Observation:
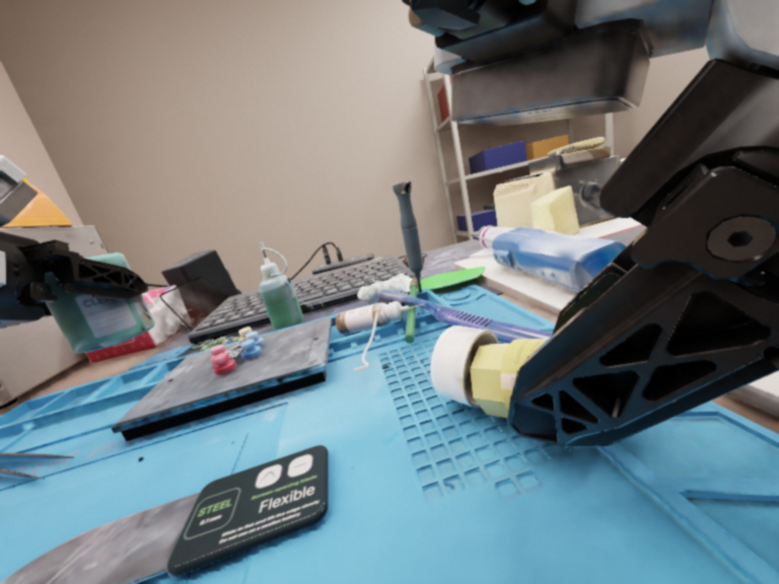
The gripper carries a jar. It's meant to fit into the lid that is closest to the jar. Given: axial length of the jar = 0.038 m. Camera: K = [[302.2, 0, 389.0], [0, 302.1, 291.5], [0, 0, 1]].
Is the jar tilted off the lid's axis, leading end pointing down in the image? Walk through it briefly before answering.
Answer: Leading end at x=490, y=377
10 mm back along its center line: x=511, y=379
If it were straight, that would be at x=512, y=383
The difference has a component of 4.1 px up in the image
At about 2.45 px/mm, that's 4.1 / 2.45 = 1.7 mm
Its rear end leans asin(1.7 / 10) = 10° that way, so its leading end points down in the image
So: yes
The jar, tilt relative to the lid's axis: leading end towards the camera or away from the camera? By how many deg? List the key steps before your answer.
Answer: If it were straight, the jar would be seen about 65° from end-on
It's seen about 59° from end-on
Its rear end leans 65 - 59 = 6° towards the camera, so its leading end points away from the camera
So: away, 6°
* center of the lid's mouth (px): x=483, y=368
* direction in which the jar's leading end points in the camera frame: [-0.65, 0.14, 0.75]
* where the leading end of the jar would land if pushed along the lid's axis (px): x=482, y=375
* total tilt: 12°
